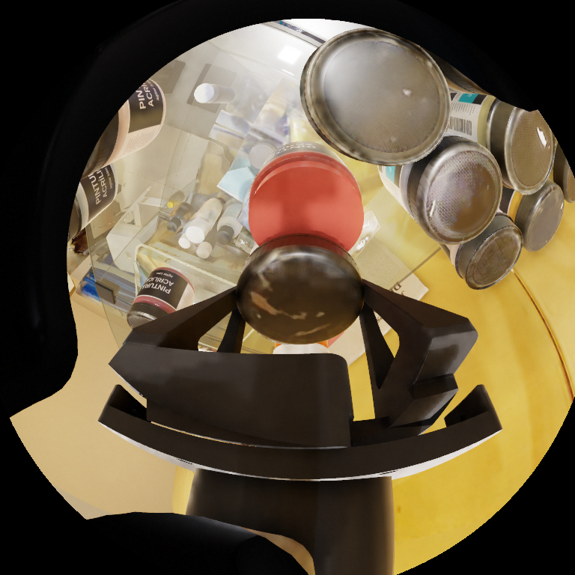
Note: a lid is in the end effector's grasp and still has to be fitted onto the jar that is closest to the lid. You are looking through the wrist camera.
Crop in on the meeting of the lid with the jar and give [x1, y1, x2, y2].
[180, 130, 440, 390]
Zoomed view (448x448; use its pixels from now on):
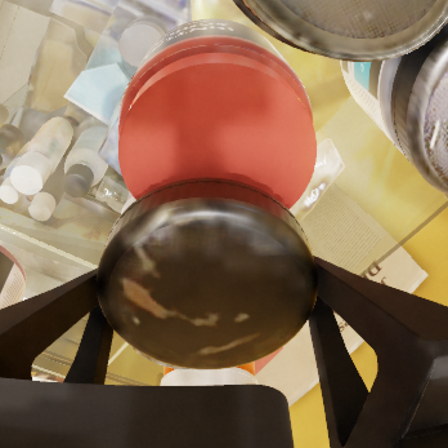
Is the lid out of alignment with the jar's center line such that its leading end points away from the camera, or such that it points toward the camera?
Away
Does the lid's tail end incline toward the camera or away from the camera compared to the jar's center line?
Toward
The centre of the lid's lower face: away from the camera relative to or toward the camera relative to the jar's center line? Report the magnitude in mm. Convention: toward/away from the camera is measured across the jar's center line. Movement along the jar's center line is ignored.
Away, 34 mm
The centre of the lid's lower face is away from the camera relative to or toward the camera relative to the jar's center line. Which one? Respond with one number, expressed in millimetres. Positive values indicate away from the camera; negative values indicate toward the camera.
+34
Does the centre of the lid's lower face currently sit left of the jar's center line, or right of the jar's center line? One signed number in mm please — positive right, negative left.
-4
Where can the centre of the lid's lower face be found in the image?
(207, 274)
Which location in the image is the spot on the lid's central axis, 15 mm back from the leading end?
(207, 306)
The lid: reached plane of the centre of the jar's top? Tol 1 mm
No
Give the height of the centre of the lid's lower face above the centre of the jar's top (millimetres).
16 mm
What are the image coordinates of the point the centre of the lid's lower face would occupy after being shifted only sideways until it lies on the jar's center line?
(220, 189)
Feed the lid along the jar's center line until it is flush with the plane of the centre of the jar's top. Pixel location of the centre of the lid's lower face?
(207, 242)
